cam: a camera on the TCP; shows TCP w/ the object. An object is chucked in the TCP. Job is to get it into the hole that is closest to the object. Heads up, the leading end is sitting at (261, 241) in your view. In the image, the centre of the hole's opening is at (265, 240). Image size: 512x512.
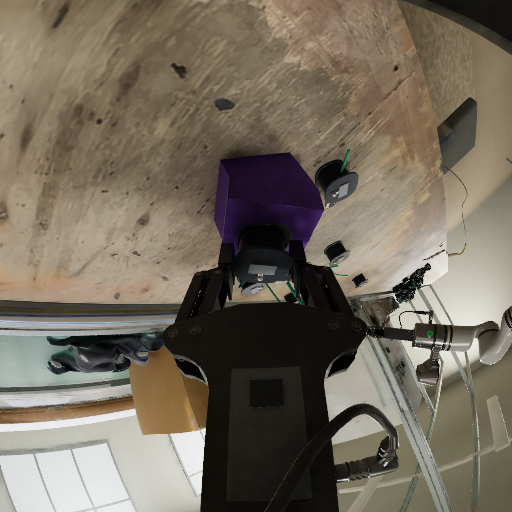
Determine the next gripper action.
Swing the object's rear end 3° away from the viewer, pivoting on its leading end. Move the object 3 mm to the right and 2 mm away from the viewer. Then slide it straight in.
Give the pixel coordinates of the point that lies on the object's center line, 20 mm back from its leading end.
(262, 265)
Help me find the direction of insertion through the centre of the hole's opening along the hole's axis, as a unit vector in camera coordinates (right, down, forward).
[-0.02, -0.81, 0.58]
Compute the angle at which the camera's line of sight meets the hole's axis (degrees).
51
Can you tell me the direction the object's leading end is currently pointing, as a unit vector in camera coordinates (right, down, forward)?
[-0.01, -0.78, 0.63]
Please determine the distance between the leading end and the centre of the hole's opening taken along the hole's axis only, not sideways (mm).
2
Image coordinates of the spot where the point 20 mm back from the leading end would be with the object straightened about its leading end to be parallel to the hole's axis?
(262, 266)
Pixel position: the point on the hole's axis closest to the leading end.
(266, 242)
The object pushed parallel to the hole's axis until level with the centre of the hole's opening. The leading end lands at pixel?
(261, 238)
